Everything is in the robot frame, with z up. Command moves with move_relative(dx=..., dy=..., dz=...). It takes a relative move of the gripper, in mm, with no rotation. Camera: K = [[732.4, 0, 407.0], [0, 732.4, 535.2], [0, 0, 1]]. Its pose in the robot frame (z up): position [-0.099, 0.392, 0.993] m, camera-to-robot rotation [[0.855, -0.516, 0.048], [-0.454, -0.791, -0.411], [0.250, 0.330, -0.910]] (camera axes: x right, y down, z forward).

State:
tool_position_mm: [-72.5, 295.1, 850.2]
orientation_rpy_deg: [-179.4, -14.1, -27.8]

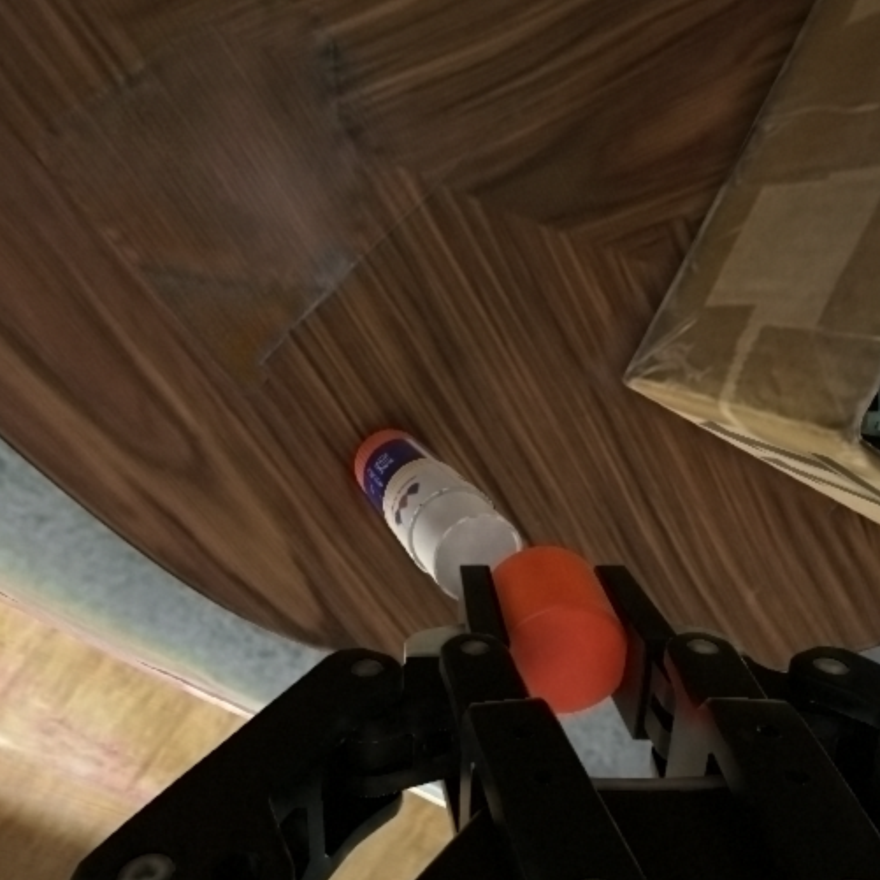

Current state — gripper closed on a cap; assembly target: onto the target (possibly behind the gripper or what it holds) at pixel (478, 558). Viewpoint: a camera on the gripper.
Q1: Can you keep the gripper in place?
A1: move_relative(dx=0.0, dy=0.0, dz=0.0)
